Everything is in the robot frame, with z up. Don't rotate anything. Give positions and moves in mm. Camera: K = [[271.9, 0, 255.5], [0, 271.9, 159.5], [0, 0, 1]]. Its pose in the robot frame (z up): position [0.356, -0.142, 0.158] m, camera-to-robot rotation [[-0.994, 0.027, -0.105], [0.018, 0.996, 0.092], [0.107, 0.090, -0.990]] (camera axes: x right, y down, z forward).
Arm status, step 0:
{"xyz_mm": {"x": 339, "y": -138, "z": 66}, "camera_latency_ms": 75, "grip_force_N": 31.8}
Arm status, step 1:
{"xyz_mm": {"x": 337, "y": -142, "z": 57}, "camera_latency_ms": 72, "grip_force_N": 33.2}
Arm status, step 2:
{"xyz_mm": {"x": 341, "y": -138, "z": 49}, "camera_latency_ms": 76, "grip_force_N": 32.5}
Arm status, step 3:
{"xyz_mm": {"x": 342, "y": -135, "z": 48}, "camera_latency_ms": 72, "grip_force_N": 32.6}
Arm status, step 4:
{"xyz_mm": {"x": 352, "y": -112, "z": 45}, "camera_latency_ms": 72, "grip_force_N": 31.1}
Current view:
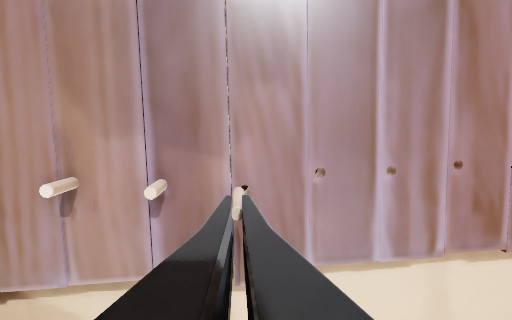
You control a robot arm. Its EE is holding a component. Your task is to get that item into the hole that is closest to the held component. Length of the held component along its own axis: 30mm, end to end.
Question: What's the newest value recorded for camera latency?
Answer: 72 ms
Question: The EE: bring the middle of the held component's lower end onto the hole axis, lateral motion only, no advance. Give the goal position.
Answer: {"x": 349, "y": -111, "z": 45}
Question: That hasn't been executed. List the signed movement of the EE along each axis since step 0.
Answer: {"x": 13, "y": 26, "z": -21}
